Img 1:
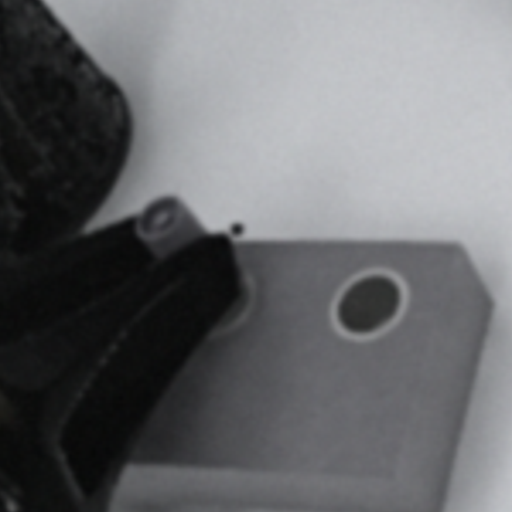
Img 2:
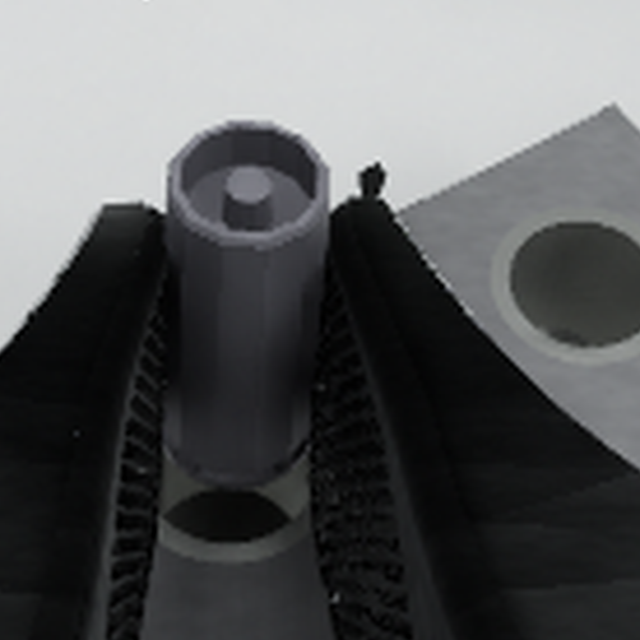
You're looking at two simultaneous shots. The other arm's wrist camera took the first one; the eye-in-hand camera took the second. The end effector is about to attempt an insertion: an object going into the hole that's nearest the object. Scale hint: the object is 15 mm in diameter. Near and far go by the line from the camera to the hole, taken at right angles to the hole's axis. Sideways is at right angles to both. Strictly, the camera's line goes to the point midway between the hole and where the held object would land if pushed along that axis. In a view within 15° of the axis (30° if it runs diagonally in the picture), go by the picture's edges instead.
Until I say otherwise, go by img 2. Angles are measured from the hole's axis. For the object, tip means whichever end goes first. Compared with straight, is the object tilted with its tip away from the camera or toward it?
It's tilted with its tip toward the camera.

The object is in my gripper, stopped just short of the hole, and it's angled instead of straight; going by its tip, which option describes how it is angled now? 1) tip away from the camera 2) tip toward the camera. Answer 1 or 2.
2

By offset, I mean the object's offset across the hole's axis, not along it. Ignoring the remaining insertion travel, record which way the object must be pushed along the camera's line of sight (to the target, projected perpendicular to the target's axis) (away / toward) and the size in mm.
Toward, 2.3 mm

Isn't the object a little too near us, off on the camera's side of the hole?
No

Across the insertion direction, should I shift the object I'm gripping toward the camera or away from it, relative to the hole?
I should shift it toward the camera.
